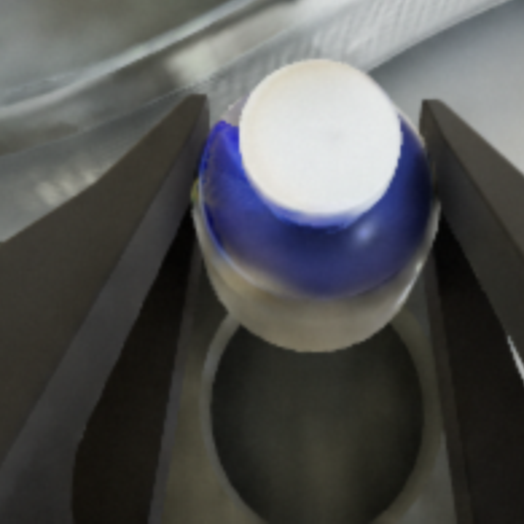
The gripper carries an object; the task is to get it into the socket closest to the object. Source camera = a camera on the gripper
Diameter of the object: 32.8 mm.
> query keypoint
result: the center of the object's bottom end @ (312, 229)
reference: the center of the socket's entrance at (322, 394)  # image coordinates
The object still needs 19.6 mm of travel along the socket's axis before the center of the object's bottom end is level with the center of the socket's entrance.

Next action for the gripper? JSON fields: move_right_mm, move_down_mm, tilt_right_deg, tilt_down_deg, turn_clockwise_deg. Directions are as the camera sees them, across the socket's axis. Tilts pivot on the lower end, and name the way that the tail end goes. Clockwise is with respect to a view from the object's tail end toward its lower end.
{"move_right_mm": 2.1, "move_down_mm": 19.7, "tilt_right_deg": -1, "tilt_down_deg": 4, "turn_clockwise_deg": 0}
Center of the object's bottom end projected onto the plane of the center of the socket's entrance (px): (308, 258)
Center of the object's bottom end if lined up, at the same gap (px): (327, 383)
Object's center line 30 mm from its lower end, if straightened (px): (320, 163)
